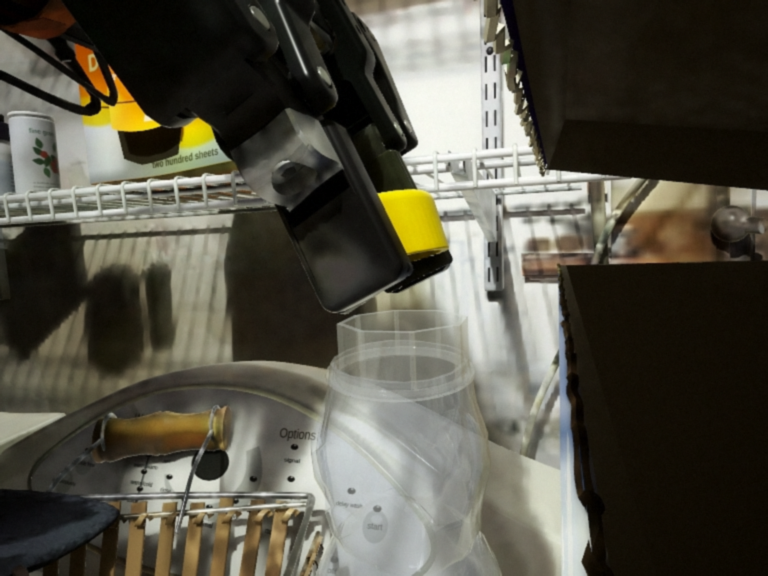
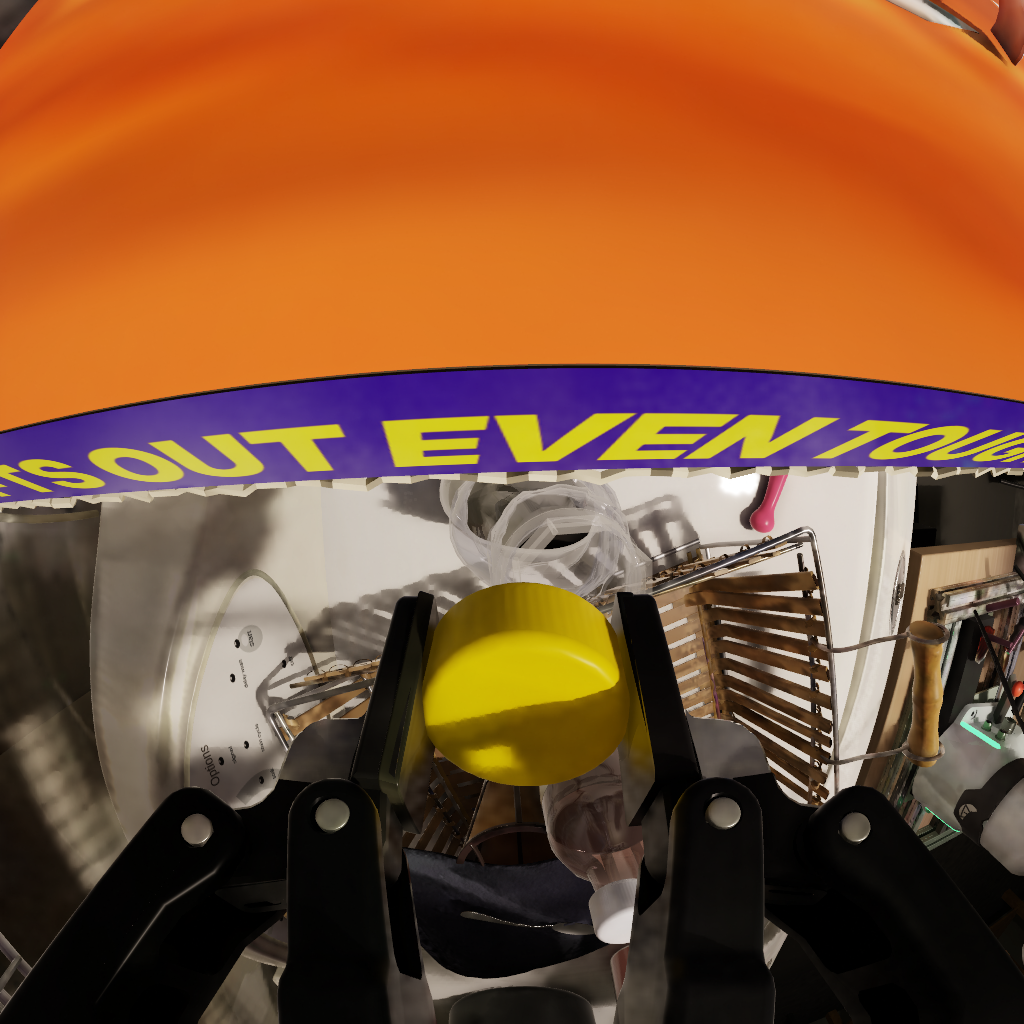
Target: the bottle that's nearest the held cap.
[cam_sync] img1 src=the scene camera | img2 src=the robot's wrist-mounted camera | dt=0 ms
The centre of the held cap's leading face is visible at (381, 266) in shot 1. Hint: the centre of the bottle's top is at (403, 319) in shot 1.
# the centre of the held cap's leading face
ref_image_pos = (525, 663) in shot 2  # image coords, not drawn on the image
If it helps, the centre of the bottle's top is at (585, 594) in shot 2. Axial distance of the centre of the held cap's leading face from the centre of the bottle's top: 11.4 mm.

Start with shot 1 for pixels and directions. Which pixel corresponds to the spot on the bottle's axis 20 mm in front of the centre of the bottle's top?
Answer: (399, 232)
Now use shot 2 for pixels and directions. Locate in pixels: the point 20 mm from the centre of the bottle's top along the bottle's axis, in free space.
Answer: (605, 631)
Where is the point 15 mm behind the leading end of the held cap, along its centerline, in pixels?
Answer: (525, 721)
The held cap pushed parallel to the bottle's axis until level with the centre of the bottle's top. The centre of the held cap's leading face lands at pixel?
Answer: (522, 640)
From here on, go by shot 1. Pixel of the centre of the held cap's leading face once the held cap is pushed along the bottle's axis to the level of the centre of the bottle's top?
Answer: (384, 309)
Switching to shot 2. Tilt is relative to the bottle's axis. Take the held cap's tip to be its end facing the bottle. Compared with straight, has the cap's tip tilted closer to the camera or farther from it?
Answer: Closer to the camera.
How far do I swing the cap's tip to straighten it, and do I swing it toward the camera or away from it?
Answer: 12°, away from the camera
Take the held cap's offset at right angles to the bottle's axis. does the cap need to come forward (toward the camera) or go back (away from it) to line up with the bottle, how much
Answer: forward, 5.3 mm
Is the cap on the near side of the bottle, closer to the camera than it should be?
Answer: No
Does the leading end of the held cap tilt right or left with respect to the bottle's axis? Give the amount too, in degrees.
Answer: Right, 7 deg
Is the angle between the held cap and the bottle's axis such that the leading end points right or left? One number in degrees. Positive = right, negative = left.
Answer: 7
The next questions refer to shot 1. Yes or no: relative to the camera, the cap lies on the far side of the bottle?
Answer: Yes
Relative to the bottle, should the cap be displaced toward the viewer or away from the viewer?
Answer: Toward the viewer
